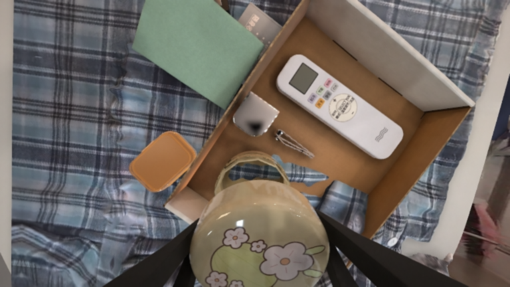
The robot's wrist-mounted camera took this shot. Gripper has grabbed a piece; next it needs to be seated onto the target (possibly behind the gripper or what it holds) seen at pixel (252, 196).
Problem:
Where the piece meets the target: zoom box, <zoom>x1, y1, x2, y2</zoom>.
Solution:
<zoom>140, 47, 380, 287</zoom>
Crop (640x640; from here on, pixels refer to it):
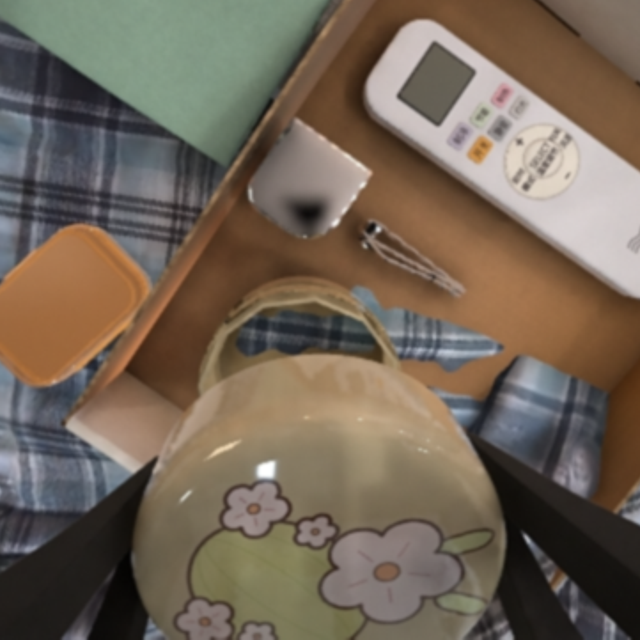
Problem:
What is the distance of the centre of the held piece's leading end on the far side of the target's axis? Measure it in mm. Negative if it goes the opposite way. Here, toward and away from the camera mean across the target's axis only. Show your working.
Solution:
Leading end at x=316, y=495, target at x=301, y=398
Gap along the axis ≈ 41.0 mm
Pushed straight on, it lands at x=311, y=413
Its miss has a component of 15.7 px away from the camera
Scale that way ≈ 2.87 px/mm
Offset = 15.7 / 2.87 = 5.5 mm
So: +5.5
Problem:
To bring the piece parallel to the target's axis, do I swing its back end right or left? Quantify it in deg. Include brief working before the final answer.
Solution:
Leading end at x=316, y=495
20 mm back along its center line: x=322, y=585
If it were straight, that would be at x=321, y=567
The difference has a component of 0.2 px right
At about 5.33 px/mm, that's 0.2 / 5.33 = 0.0 mm
Its back end leans asin(0.0 / 20) = 0° that way
So: 0°
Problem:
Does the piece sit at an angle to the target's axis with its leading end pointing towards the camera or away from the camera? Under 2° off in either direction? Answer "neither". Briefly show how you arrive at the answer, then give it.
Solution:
Leading end at x=316, y=495
20 mm back along its center line: x=322, y=585
If it were straight, that would be at x=321, y=567
The difference has a component of 20.1 px away from the camera
At about 4.95 px/mm, that's 20.1 / 4.95 = 4.1 mm
Its back end leans asin(4.1 / 20) = 12° that way, so its leading end points towards the camera
So: Towards
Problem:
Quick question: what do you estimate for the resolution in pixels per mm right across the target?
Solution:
3.0
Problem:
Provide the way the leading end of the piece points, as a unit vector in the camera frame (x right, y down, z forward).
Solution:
[-0.03, -0.29, 0.96]
